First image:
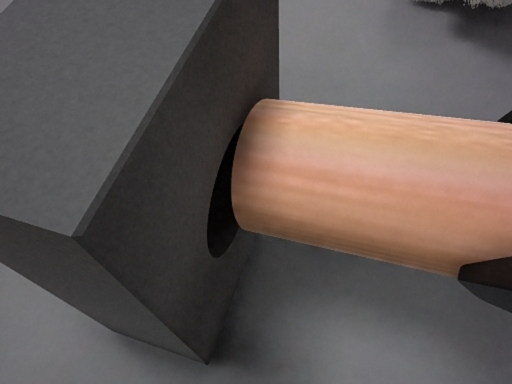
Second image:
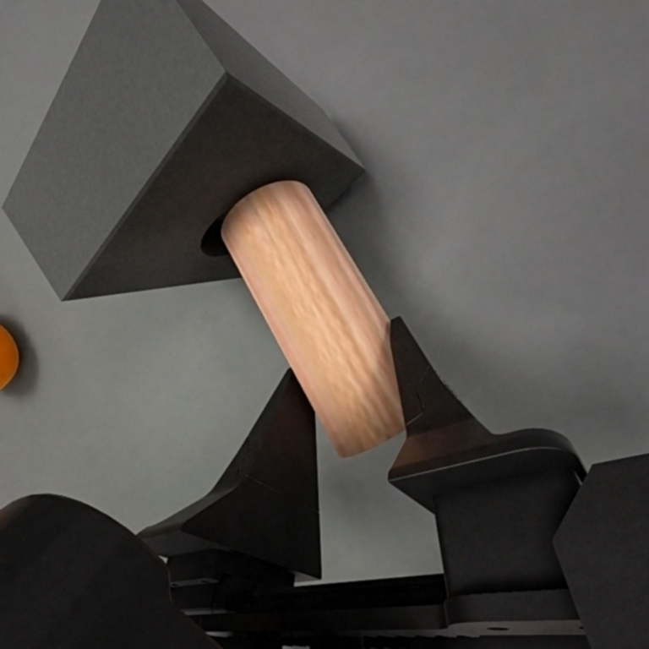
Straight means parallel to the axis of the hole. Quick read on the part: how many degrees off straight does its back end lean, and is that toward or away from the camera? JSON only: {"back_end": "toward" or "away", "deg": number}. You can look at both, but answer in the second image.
{"back_end": "toward", "deg": 7}
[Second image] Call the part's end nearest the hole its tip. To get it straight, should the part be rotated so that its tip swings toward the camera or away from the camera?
Toward the camera
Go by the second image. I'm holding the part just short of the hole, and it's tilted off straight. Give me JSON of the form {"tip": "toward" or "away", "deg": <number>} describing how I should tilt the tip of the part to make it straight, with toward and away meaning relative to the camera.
{"tip": "toward", "deg": 7}
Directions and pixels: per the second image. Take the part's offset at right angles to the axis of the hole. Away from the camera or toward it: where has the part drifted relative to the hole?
Toward it
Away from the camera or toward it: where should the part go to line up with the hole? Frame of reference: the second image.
Away from it
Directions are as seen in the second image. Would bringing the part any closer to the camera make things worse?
Yes
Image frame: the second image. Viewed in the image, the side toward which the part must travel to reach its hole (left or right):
Left
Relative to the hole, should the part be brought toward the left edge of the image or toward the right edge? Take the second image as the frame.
It should be brought toward the left edge.
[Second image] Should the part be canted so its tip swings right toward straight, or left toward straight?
Left
